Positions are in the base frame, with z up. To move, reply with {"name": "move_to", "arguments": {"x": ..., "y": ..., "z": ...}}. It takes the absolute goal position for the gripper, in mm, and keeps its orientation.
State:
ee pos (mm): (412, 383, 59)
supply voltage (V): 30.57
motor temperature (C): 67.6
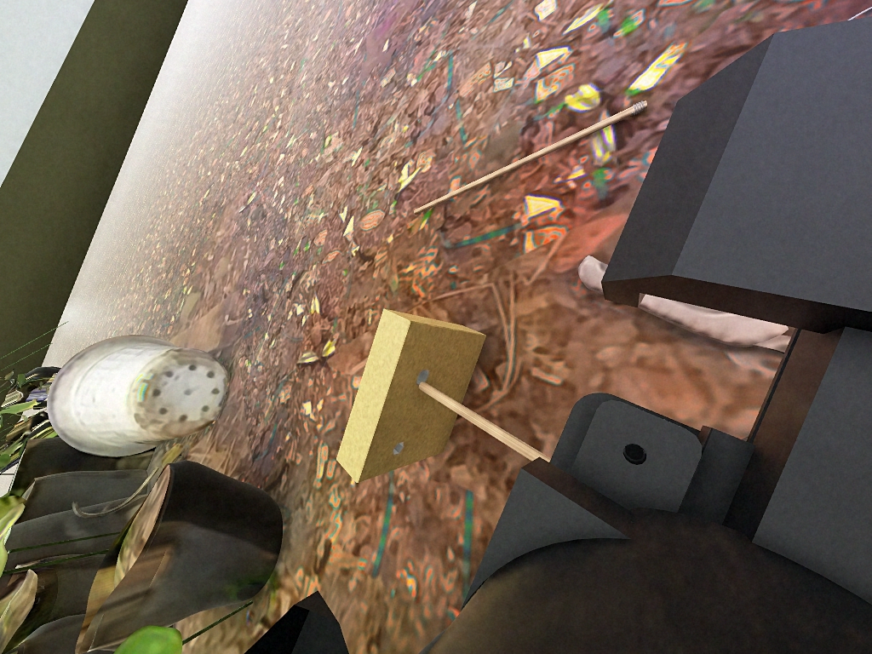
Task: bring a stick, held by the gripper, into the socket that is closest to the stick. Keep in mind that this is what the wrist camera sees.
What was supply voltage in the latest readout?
30.57 V

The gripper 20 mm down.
{"name": "move_to", "arguments": {"x": 412, "y": 383, "z": 39}}
